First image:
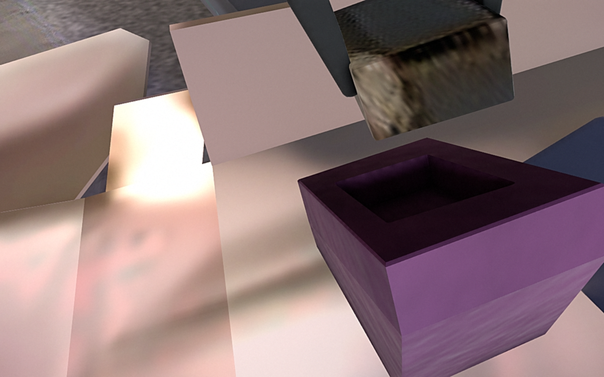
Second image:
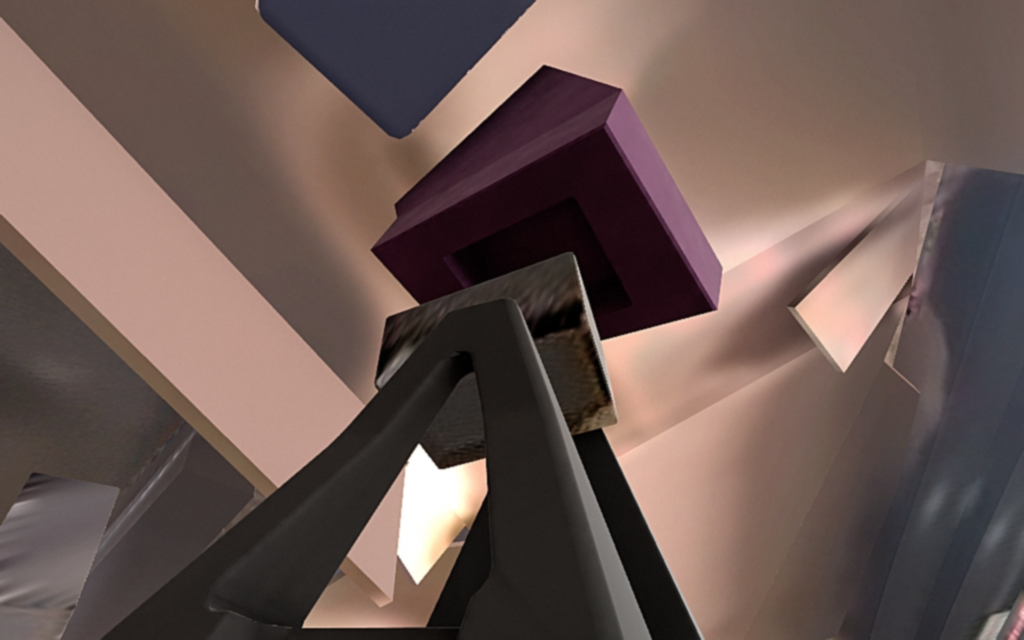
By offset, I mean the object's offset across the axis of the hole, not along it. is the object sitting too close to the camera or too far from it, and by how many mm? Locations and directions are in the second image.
too close to the camera, 6.0 mm

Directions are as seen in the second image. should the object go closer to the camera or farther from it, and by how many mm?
farther from the camera, 6.0 mm

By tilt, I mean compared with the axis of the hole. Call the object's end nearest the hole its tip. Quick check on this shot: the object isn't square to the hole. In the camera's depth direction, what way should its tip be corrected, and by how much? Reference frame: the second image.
Toward the camera, 9°

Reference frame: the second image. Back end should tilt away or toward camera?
away

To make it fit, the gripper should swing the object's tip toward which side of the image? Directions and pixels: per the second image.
Right

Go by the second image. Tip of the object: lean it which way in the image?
Right

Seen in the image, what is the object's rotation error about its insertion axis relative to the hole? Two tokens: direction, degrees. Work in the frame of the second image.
clockwise 14
